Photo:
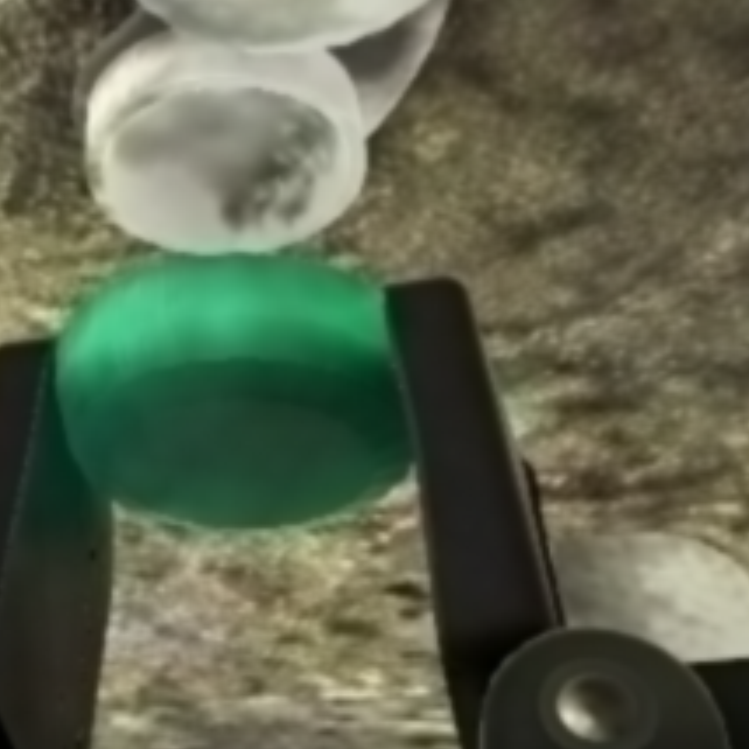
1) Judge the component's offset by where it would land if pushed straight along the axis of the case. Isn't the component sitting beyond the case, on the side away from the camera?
Yes
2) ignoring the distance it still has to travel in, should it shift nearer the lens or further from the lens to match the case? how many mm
nearer the lens, 3.7 mm
